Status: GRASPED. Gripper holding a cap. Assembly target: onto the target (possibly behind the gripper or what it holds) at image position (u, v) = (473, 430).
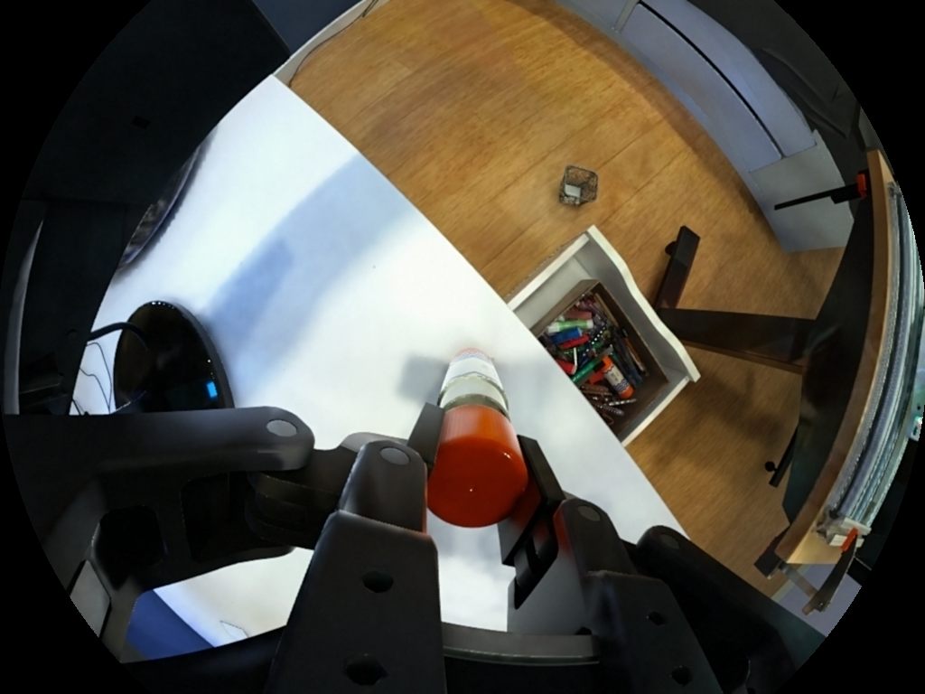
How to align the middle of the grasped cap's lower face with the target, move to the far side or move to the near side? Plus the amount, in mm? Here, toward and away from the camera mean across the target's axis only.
near side, 4.4 mm
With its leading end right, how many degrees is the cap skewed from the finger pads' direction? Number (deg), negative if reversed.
+1
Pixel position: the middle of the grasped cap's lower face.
(472, 445)
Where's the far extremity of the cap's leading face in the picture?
(473, 483)
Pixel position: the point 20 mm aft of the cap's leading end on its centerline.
(472, 479)
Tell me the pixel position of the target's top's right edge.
(511, 428)
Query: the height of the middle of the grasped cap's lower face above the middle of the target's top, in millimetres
2.1 mm
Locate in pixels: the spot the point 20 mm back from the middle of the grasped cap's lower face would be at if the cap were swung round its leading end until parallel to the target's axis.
(473, 478)
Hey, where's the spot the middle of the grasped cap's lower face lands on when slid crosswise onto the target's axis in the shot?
(473, 432)
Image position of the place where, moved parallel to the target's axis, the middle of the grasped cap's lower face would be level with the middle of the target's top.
(472, 443)
